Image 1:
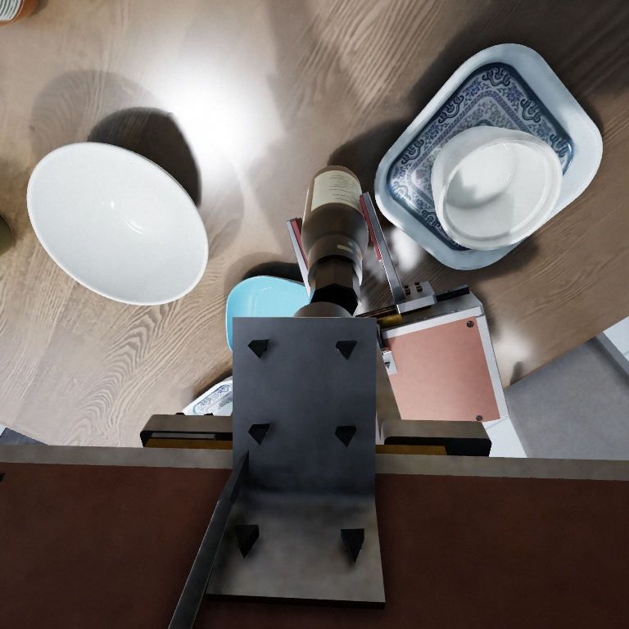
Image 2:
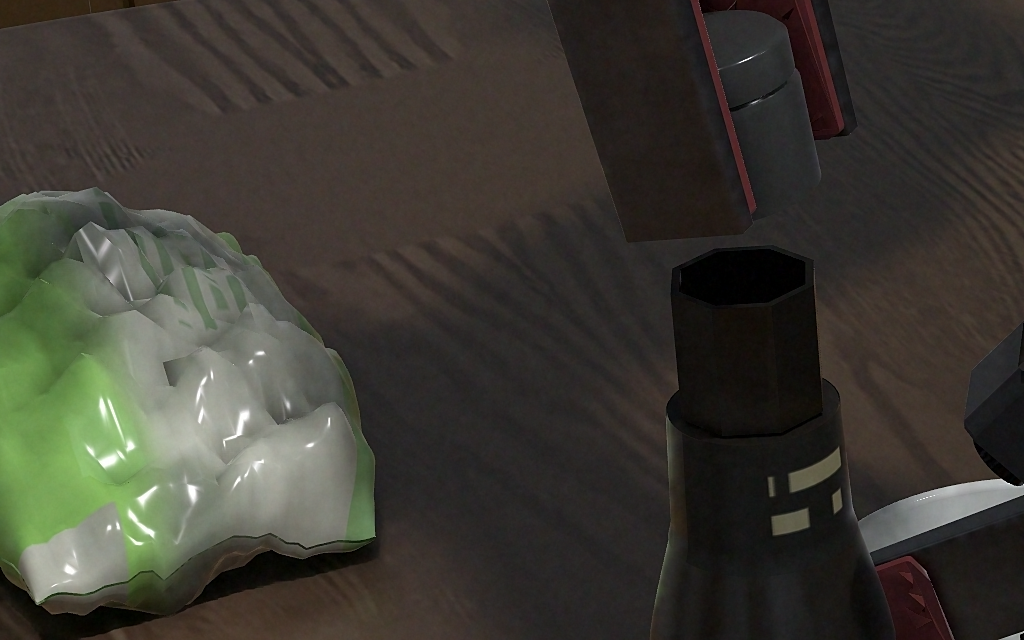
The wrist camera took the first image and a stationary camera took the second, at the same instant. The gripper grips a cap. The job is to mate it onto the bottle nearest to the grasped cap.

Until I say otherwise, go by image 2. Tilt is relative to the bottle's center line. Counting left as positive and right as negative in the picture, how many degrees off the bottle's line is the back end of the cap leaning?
7°
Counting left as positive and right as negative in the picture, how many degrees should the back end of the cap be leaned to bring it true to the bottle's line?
-7°
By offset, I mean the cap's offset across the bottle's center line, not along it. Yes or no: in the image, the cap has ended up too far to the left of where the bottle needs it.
Yes
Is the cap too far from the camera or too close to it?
Too close to the camera, by 6.0 mm.
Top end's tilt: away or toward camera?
away
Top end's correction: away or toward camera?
toward
